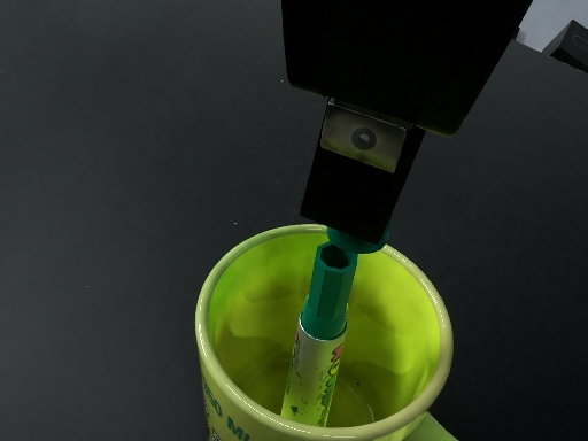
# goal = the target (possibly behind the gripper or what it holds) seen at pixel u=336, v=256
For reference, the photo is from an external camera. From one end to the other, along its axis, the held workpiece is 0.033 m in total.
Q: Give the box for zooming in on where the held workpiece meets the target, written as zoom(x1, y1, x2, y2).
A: zoom(300, 200, 430, 330)
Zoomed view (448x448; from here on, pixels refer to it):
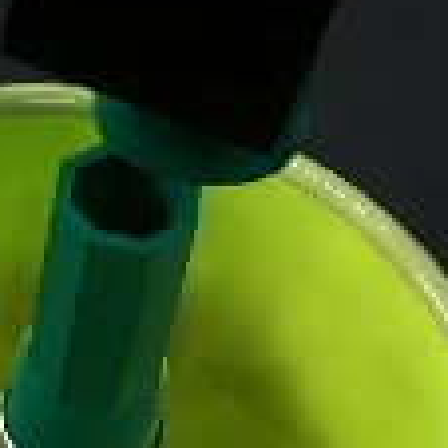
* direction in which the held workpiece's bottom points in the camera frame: [-0.03, 0.78, 0.62]
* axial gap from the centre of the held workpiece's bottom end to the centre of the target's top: 9.6 mm
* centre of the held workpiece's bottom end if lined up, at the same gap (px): (144, 113)
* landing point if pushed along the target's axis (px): (180, 199)
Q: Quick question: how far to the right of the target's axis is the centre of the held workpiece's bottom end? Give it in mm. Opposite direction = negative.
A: 4.4
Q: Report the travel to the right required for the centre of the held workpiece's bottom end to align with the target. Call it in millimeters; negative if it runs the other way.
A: -4.4
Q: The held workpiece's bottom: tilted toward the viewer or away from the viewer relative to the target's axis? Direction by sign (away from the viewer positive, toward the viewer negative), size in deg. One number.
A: -3.1
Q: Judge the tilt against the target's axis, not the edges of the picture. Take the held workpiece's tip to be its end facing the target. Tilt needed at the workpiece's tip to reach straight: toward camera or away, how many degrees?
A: Away, 3.1°
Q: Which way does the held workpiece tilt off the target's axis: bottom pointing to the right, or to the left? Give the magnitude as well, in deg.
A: right, 4.1 degrees
